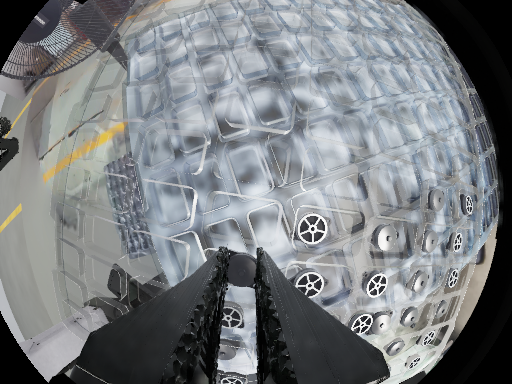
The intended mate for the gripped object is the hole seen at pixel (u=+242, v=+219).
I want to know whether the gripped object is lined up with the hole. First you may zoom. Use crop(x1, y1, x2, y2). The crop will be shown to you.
crop(130, 140, 370, 380)
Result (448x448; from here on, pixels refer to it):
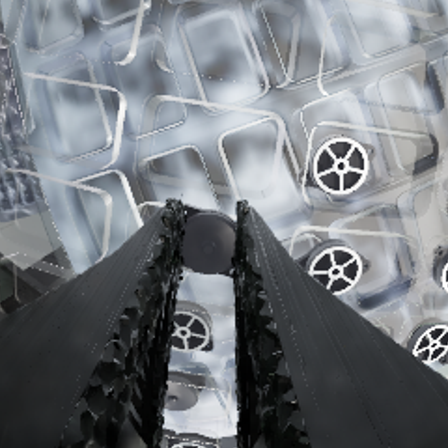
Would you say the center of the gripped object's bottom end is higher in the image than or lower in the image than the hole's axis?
lower
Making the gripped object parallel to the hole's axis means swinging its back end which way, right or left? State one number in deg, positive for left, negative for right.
3.9
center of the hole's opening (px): [209, 147]
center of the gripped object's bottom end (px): [209, 240]
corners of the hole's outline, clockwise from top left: [146, 91], [288, 113], [274, 203], [133, 179]
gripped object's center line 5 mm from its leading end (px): [208, 245]
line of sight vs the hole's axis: 6.4°
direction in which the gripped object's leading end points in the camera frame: [-0.05, 0.09, 0.99]
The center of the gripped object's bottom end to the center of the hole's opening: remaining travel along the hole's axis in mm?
Unclear when looking along the axis: probably 0 to 3 mm. A look from the side would help.
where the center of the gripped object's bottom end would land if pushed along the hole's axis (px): [209, 238]
